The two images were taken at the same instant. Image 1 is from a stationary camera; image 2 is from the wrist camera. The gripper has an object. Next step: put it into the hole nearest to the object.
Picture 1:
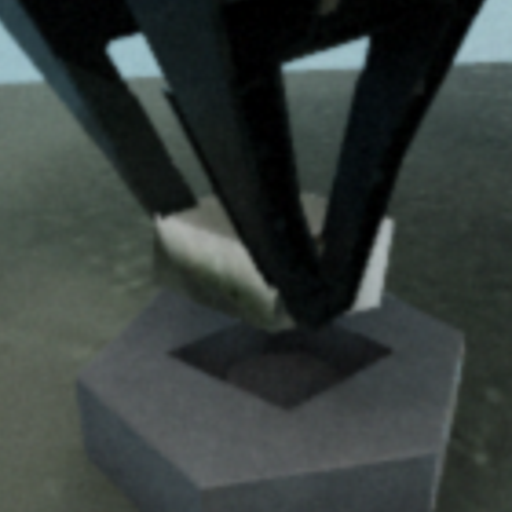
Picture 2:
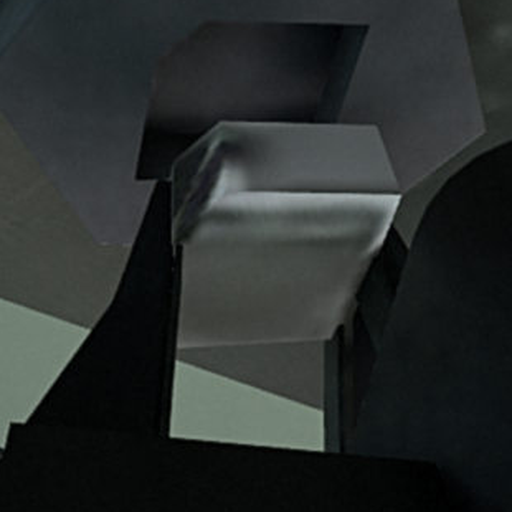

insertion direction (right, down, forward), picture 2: [-0.06, -0.68, 0.73]
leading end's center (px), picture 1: (267, 294)
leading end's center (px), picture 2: (257, 210)
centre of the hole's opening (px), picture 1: (281, 352)
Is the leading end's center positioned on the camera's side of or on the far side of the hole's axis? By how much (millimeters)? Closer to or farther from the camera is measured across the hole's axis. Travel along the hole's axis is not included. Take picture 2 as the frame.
far side, 7 mm
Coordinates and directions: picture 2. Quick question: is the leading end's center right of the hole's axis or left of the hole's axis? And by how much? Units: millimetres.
0 mm
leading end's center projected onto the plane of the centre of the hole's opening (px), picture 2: (249, 135)
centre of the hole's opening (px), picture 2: (244, 107)
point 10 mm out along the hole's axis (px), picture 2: (248, 144)
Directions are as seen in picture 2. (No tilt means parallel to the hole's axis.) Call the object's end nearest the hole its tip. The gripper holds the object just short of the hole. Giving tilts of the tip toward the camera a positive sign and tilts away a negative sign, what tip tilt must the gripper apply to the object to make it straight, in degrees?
+11°
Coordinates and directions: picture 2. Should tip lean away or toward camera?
toward
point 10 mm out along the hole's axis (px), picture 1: (282, 317)
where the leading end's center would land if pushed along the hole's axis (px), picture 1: (267, 366)
